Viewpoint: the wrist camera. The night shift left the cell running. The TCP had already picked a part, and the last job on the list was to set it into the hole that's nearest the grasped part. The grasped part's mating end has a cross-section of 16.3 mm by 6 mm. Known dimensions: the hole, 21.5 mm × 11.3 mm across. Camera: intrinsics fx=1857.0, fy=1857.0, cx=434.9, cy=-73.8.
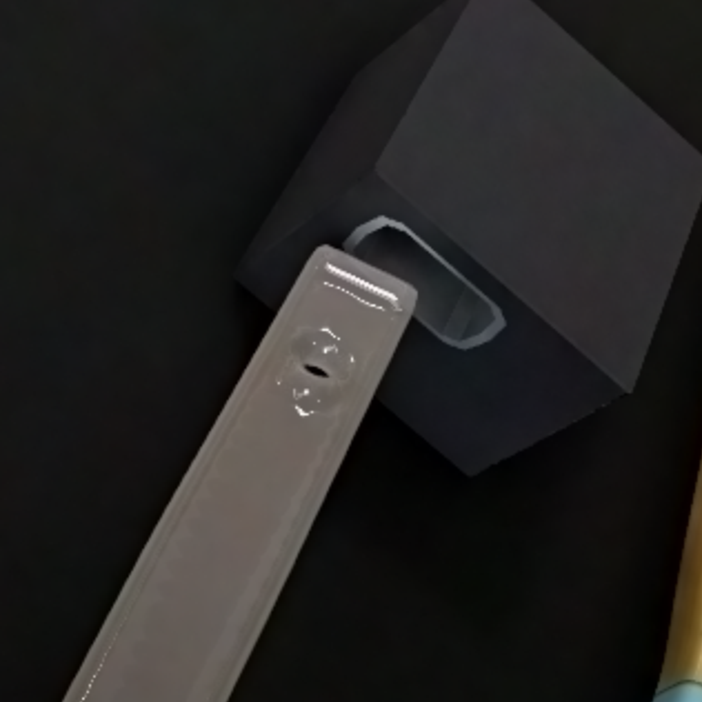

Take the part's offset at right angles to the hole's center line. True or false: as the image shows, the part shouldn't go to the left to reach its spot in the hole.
True
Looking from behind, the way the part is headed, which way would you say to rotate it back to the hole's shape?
Clockwise.
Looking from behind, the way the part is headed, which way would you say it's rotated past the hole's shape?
Counterclockwise.
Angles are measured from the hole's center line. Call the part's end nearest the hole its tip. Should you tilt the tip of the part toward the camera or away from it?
toward
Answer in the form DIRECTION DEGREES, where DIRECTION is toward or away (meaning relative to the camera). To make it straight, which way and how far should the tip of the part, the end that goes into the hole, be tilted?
toward 7
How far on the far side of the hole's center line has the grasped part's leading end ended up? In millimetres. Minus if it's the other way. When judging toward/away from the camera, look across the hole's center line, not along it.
-0.1
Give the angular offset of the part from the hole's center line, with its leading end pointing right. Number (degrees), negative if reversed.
0
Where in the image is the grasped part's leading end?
(366, 273)
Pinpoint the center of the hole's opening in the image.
(423, 284)
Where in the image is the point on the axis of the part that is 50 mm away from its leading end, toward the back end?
(221, 544)
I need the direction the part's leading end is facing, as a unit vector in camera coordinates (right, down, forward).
[0.30, -0.46, 0.83]
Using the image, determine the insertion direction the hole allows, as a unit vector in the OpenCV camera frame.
[0.35, -0.55, 0.76]
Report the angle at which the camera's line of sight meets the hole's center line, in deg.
50°
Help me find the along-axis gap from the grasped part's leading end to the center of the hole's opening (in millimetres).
3.1 mm
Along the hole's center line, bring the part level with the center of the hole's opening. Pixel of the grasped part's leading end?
(375, 258)
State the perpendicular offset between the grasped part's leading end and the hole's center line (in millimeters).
7.6 mm
